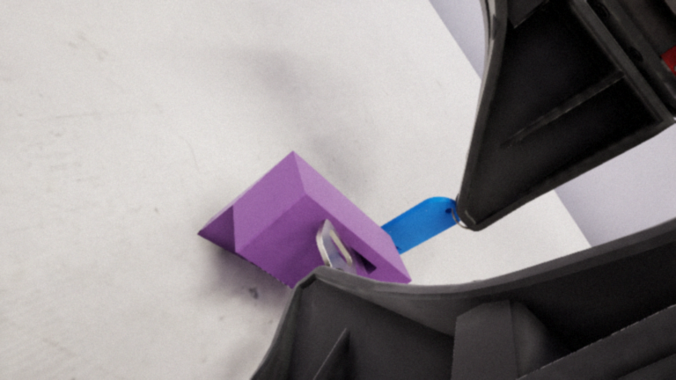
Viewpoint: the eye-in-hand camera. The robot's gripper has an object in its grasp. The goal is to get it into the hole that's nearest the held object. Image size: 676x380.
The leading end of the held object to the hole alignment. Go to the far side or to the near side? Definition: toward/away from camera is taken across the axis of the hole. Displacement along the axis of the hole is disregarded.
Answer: Far side

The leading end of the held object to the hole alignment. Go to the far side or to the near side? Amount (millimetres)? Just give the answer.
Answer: Far side, 9.0 mm

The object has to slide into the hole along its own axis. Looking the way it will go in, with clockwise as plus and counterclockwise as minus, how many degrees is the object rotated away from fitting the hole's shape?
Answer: +12°

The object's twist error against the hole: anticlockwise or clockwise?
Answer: The twist error is clockwise.

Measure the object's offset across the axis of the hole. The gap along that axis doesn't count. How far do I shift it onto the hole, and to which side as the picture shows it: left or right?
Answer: 1.6 mm to the right

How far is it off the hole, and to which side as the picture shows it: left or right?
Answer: 1.6 mm to the left

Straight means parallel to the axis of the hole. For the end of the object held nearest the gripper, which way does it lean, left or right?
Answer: left

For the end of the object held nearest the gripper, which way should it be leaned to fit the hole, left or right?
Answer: right

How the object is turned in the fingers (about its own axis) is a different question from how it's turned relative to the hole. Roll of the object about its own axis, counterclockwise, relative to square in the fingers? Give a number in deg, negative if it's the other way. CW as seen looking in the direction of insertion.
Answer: -15
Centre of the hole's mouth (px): [349, 252]
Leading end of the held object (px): [338, 238]
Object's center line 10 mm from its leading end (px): [338, 258]
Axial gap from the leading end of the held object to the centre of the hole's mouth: 1.3 mm
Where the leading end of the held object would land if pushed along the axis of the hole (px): [338, 236]
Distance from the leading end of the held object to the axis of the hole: 9.1 mm
